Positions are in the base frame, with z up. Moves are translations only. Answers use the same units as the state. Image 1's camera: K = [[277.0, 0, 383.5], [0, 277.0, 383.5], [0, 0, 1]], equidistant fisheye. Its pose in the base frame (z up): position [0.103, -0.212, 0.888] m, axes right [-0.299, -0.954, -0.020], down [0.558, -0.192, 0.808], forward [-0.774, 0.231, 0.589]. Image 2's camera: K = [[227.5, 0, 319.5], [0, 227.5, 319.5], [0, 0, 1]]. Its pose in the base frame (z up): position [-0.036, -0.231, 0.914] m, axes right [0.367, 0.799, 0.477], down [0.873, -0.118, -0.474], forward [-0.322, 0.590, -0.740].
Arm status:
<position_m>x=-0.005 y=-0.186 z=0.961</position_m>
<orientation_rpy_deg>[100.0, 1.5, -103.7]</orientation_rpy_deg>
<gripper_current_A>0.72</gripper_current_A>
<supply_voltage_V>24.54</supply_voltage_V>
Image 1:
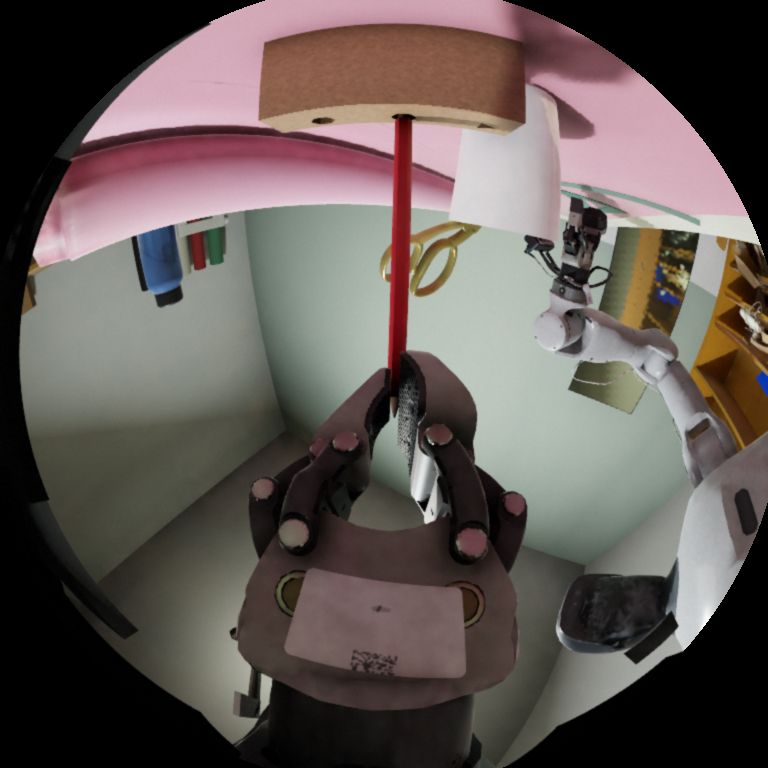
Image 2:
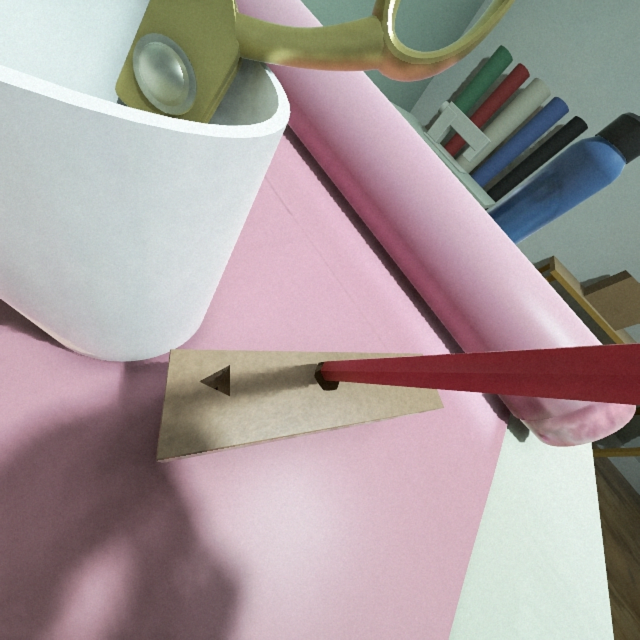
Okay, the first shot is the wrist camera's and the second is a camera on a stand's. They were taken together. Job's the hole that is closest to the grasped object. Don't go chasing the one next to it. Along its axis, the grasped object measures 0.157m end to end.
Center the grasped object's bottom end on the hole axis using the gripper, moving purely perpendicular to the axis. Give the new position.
x=-0.004 y=-0.187 z=0.961
